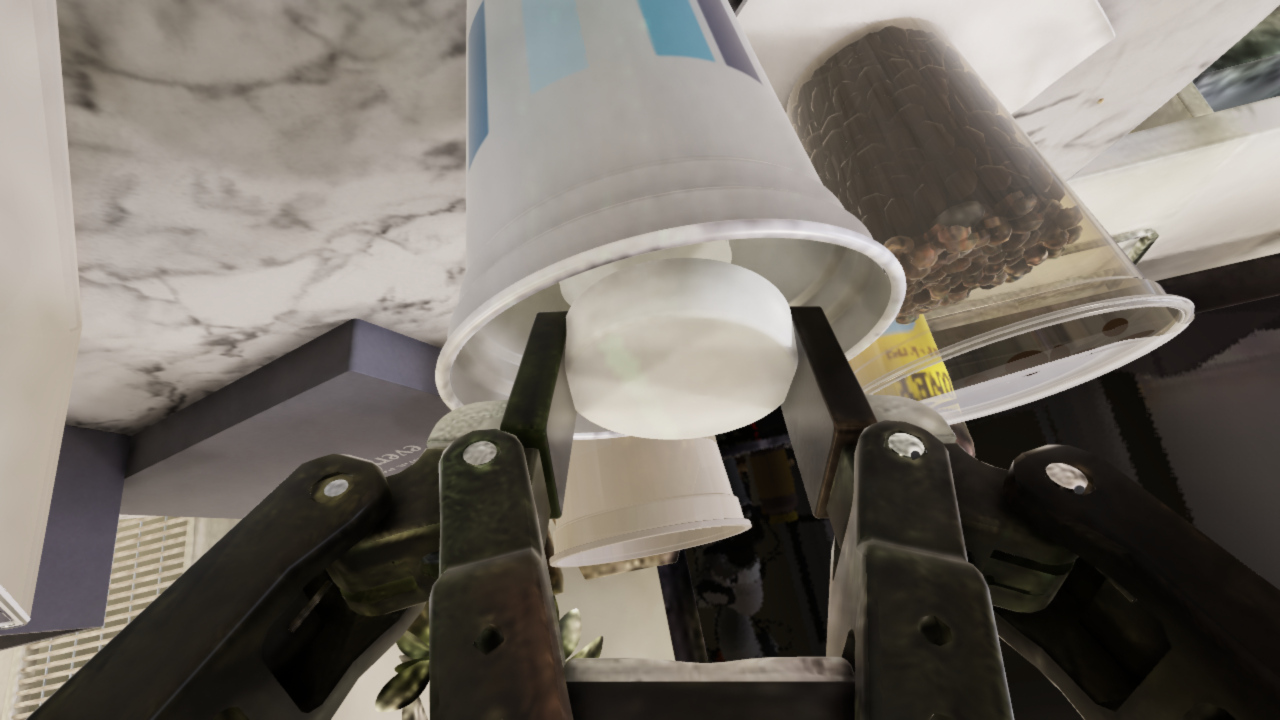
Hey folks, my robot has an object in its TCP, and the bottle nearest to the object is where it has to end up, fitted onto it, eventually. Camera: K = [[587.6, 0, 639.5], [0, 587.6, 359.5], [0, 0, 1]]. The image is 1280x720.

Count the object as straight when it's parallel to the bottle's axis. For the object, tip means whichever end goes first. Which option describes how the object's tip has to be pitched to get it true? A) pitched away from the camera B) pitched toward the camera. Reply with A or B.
B
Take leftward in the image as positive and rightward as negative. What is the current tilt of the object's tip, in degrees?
-8°
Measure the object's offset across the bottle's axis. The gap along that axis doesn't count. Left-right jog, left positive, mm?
3.6 mm
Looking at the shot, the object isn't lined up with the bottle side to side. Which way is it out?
Right
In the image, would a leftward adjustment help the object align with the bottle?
Yes
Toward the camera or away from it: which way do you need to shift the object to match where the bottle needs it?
Away
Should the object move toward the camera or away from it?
away
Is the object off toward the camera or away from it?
toward
